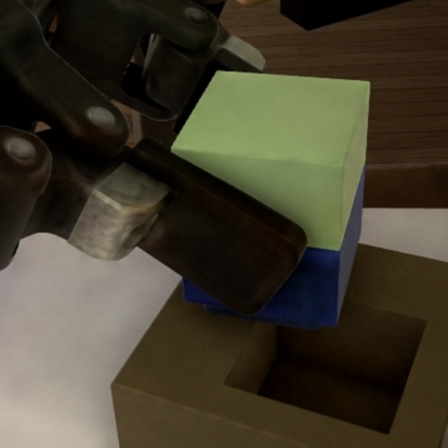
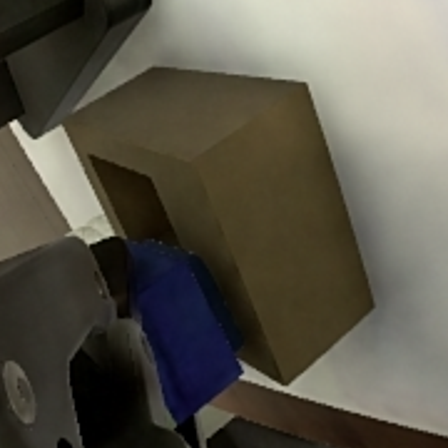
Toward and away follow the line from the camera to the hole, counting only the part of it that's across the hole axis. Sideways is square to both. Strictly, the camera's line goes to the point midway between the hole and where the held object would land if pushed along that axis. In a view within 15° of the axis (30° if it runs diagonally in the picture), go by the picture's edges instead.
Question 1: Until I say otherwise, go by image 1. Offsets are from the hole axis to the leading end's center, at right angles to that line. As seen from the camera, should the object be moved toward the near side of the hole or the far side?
near

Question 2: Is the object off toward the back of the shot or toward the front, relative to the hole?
Toward the back

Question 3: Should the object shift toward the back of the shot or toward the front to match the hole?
Toward the front

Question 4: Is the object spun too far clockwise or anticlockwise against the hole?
anticlockwise

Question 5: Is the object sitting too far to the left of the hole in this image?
Yes

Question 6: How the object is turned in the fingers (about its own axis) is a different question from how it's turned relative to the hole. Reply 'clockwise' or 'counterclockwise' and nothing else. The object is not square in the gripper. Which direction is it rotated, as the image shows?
counterclockwise
